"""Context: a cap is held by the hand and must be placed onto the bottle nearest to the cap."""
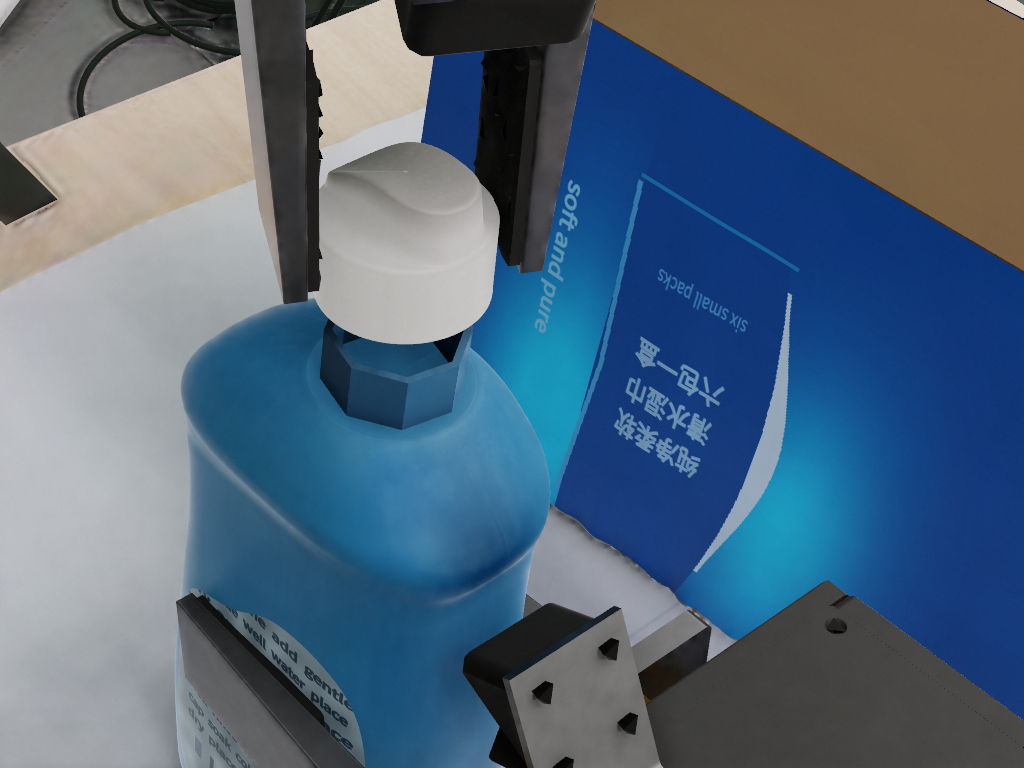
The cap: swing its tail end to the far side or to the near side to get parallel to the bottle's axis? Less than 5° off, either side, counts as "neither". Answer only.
neither
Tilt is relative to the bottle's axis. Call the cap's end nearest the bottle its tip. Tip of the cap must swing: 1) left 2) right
1
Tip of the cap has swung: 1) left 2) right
2
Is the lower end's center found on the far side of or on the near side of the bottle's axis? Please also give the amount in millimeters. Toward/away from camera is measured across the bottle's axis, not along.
2.8 mm to the far side
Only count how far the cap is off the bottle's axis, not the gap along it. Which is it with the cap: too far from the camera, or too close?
Too far from the camera, 2.8 mm.
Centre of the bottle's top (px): [399, 327]
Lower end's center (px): [403, 285]
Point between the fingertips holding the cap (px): [399, 235]
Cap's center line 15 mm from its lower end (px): [404, 216]
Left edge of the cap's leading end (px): [313, 279]
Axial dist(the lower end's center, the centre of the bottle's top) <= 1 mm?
No
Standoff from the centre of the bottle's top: 7.8 mm
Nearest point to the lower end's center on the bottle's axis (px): [403, 296]
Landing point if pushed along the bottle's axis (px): [399, 316]
